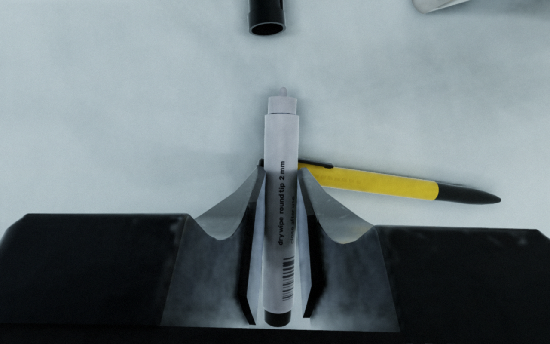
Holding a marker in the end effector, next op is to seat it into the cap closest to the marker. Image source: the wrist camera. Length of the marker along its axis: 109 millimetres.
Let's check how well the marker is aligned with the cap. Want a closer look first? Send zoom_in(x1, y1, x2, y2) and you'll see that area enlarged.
zoom_in(160, 10, 370, 220)
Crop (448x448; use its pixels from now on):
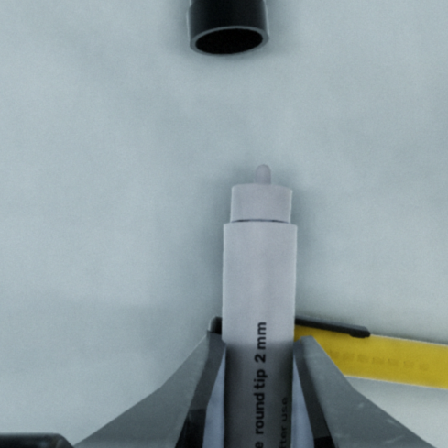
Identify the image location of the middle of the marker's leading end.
(263, 163)
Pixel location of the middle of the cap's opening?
(229, 42)
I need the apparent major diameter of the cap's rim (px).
68 px
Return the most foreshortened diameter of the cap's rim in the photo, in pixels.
25 px
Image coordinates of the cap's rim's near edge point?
(227, 28)
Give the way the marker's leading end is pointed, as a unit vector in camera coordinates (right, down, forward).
[0.02, -1.00, -0.06]
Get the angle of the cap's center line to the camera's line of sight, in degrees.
70 deg
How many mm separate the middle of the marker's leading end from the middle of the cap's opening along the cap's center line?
24.9 mm
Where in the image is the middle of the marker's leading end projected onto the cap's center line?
(240, 164)
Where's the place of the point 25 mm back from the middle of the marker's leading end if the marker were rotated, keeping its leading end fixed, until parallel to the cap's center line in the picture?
(273, 281)
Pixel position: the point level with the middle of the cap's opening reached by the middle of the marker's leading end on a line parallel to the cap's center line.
(253, 42)
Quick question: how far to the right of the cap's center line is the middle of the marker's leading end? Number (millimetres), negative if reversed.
+4.9
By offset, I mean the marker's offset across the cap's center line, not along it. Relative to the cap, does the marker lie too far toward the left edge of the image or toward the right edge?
It lies too far toward the right edge.
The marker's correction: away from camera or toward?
Toward the camera.
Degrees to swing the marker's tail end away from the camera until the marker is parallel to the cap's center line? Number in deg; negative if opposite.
+2
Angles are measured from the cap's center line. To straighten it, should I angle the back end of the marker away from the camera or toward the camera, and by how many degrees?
Away from the camera, 2 degrees
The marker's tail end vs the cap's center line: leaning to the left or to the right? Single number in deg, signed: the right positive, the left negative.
-6
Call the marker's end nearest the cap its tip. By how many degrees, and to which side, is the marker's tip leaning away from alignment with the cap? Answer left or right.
6 degrees, right
